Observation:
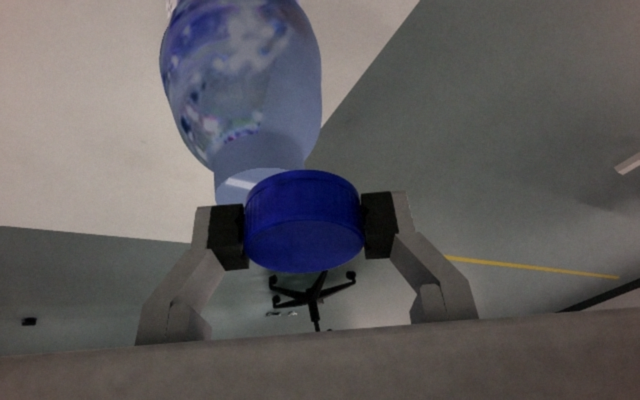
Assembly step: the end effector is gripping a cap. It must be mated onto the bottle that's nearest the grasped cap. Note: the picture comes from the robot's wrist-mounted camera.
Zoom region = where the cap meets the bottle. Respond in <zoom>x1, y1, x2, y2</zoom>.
<zoom>150, 10, 460, 320</zoom>
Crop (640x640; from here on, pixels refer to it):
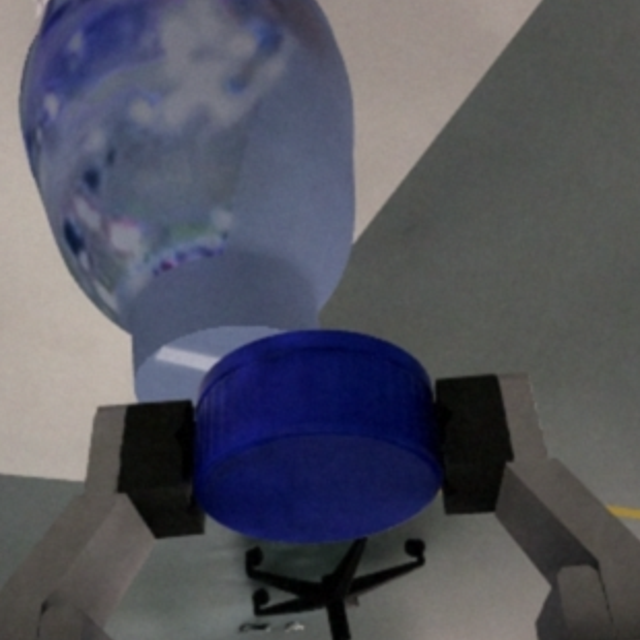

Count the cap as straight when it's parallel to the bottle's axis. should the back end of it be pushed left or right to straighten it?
right

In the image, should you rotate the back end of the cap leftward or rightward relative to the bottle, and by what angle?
Rightward, 8°

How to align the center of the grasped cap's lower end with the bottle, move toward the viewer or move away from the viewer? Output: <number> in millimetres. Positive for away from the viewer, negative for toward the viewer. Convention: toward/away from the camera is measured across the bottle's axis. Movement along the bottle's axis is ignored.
3

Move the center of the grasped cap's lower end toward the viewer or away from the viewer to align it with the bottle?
away

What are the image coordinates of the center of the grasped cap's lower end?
[316, 402]

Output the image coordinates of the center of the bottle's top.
[234, 384]

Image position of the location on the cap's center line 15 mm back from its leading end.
[320, 479]

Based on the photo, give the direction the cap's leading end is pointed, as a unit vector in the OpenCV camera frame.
[-0.07, -0.82, 0.57]

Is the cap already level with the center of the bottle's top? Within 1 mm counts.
no

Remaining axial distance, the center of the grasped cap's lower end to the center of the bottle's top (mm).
9 mm

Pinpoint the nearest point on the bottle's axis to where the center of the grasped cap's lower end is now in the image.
[240, 426]

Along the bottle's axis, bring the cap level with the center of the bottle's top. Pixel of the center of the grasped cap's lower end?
[307, 361]

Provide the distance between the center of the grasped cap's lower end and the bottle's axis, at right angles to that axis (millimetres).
14 mm

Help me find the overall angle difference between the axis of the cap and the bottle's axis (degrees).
8°
